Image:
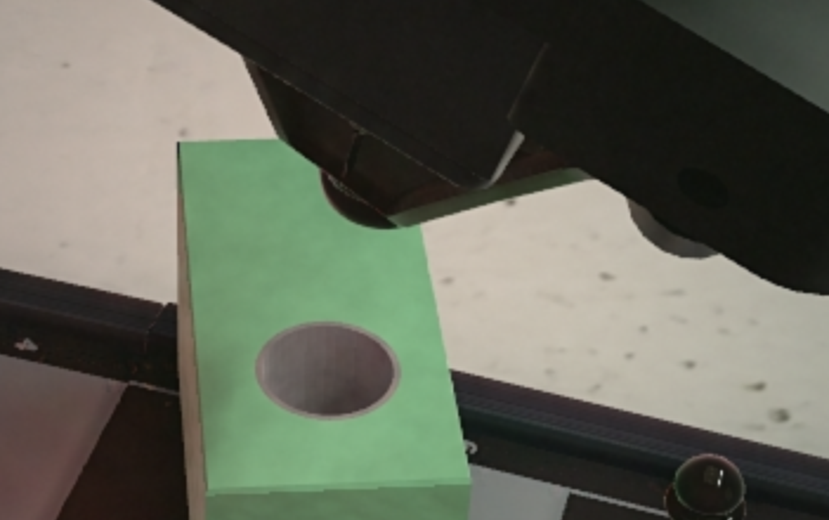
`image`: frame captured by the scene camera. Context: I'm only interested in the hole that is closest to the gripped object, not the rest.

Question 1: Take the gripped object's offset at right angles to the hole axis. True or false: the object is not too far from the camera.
True
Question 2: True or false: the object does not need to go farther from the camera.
False
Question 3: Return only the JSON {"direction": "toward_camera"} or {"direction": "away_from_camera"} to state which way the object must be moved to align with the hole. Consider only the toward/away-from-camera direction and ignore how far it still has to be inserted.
{"direction": "away_from_camera"}
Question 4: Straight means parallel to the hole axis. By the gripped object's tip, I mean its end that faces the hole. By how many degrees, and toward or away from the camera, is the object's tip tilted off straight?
15 degrees, away from the camera.
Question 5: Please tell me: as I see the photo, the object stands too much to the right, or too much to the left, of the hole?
Too much to the right
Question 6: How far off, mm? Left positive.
-4.5 mm
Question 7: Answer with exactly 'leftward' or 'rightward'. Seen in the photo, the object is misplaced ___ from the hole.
rightward
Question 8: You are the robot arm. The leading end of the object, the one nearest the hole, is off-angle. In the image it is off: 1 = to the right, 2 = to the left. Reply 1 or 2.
1
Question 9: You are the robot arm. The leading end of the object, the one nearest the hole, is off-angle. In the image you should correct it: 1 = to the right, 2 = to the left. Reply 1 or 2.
2
